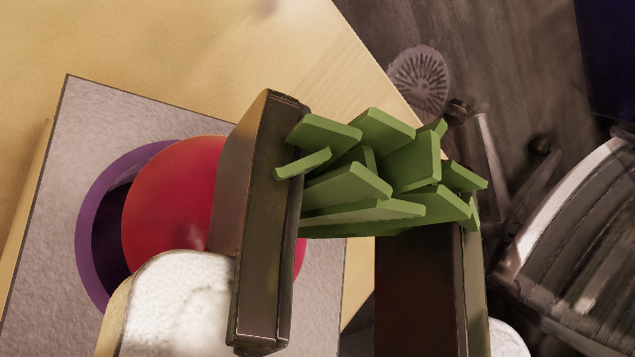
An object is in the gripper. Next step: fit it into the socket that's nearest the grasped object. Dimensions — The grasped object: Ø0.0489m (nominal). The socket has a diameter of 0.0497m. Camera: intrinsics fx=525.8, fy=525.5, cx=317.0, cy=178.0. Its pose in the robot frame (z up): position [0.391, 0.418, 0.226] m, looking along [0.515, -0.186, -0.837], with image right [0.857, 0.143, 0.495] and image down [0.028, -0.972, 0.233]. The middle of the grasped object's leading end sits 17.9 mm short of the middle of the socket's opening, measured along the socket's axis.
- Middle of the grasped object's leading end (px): (221, 228)
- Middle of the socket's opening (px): (187, 238)
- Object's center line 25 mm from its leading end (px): (262, 213)
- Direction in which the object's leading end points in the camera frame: [-0.50, 0.21, 0.84]
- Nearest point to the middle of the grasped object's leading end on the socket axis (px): (208, 230)
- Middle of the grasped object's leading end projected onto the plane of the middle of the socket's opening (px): (198, 237)
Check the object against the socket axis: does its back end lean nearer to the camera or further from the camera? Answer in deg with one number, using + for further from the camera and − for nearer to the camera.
0
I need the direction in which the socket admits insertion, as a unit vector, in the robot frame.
[0.00, -0.44, -0.90]
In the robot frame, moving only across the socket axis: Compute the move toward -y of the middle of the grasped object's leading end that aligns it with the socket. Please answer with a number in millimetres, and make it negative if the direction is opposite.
0
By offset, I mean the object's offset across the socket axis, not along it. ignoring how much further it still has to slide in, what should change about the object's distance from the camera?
make it closer
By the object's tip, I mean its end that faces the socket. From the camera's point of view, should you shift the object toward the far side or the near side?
The near side
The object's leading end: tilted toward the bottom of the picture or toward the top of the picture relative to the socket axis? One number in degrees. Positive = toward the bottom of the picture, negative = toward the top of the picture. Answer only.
0
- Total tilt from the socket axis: 1°
